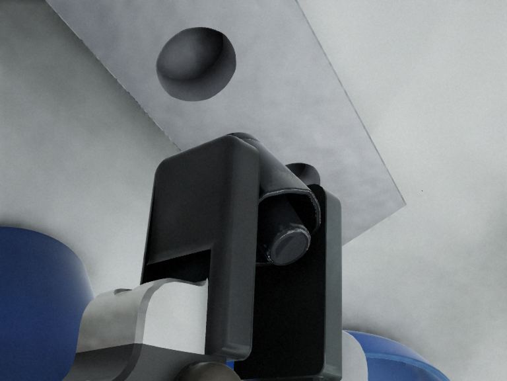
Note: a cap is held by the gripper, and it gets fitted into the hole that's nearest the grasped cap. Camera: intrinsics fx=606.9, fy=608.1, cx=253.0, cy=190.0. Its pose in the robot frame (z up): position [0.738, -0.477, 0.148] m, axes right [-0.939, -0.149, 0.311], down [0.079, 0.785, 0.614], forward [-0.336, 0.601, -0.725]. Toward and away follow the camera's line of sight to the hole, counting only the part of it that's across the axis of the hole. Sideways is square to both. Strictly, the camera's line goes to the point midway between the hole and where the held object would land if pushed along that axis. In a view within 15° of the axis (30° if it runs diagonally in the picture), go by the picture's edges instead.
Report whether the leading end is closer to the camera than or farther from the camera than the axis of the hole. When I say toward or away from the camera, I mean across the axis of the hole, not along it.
Farther
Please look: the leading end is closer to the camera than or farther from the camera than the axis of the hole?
Farther
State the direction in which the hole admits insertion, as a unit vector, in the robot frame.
[0.00, 0.00, -1.00]
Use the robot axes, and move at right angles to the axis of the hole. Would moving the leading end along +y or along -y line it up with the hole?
-y
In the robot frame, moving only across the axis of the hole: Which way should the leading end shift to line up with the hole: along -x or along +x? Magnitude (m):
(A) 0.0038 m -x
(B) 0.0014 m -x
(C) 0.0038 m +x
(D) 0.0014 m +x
C
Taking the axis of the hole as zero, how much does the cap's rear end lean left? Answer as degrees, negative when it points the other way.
-5.2
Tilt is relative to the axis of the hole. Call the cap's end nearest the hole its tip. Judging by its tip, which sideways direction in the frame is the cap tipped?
Left
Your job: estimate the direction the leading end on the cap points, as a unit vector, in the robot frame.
[0.08, 0.04, -1.00]
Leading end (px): (231, 162)
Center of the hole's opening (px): (197, 65)
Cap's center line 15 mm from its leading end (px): (259, 204)
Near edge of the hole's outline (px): (180, 31)
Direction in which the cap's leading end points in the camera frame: [-0.39, -0.58, 0.72]
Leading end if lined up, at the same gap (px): (220, 111)
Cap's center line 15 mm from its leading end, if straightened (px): (253, 207)
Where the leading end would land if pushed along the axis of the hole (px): (207, 114)
